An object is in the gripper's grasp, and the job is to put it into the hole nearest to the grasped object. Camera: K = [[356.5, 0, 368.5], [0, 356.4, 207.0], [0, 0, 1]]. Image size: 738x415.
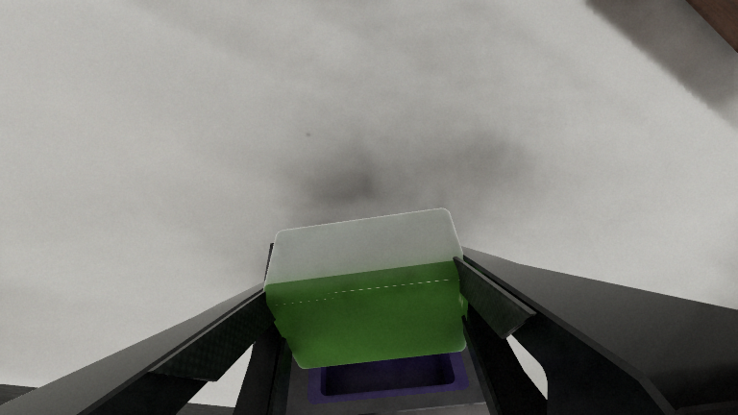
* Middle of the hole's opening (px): (384, 355)
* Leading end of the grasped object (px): (379, 324)
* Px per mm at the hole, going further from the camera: 2.3
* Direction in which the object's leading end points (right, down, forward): [0.15, 0.76, 0.64]
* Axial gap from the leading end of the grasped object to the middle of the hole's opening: 36.9 mm
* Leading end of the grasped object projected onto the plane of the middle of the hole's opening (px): (380, 374)
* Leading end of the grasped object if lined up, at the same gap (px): (385, 305)
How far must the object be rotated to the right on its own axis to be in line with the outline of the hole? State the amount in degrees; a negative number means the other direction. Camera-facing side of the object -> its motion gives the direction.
2
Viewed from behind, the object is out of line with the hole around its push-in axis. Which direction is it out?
Clockwise
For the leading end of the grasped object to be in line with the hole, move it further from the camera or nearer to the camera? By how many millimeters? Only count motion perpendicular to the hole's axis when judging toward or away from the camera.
7.7 mm further
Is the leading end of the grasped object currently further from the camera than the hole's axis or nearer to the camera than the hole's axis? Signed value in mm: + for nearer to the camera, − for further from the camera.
7.7
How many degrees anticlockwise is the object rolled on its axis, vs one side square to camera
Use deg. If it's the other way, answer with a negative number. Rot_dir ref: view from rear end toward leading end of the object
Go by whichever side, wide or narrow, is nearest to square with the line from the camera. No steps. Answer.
-8
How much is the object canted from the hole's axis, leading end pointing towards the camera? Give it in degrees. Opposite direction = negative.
1
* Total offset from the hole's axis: 7.9 mm
